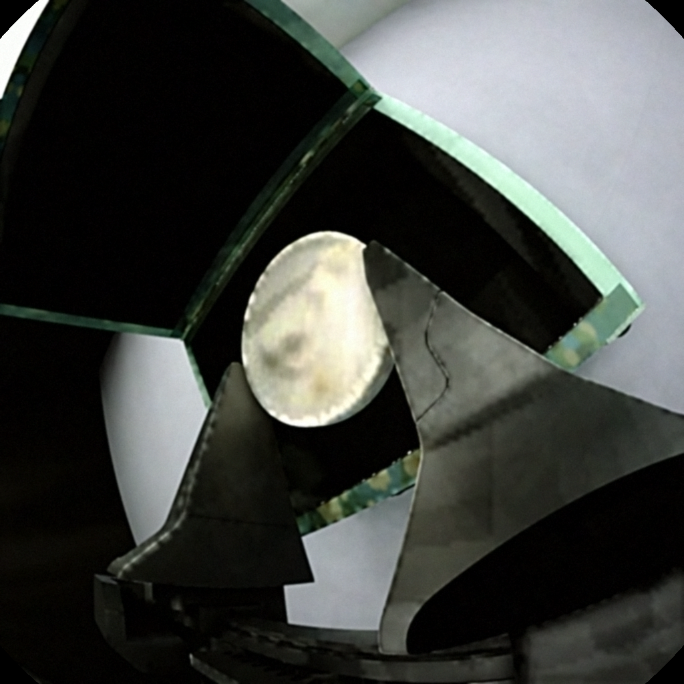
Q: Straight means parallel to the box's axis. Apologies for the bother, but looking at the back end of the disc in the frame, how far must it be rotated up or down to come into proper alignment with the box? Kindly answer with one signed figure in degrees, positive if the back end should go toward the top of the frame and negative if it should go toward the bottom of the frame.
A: -5°
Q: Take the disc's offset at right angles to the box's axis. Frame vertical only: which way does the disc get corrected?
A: Toward the top
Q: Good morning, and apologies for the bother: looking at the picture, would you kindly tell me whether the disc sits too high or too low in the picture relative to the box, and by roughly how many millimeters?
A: Too low, by 0.7 mm
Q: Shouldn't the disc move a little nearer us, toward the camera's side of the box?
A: No
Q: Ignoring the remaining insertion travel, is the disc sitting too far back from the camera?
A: No.
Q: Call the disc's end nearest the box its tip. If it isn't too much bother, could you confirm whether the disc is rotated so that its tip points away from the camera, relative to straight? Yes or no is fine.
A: No
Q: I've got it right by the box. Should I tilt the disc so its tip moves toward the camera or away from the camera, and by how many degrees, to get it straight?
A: Tip away from the camera, 3°
